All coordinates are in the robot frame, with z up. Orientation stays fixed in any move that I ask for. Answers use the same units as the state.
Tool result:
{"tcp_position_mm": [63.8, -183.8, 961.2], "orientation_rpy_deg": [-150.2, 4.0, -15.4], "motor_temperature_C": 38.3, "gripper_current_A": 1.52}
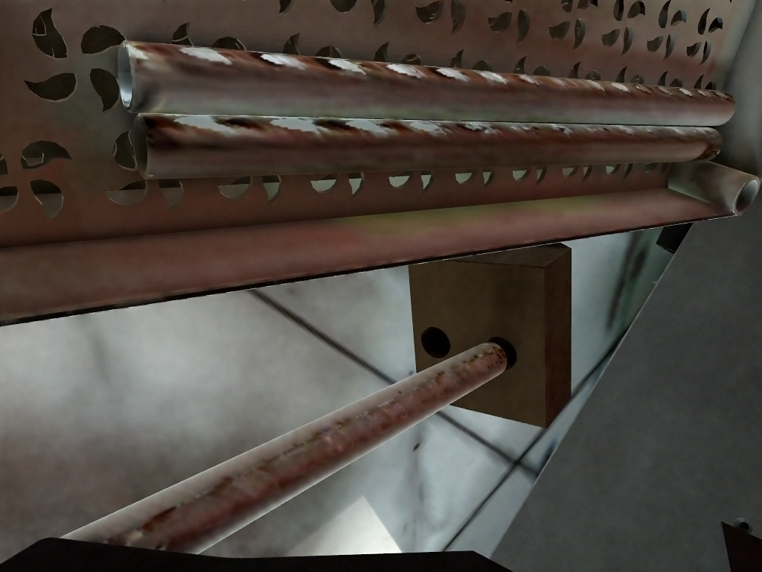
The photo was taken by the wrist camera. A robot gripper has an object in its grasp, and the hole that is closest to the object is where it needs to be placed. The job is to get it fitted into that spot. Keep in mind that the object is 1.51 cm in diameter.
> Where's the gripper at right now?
[63.8, -183.8, 961.2]
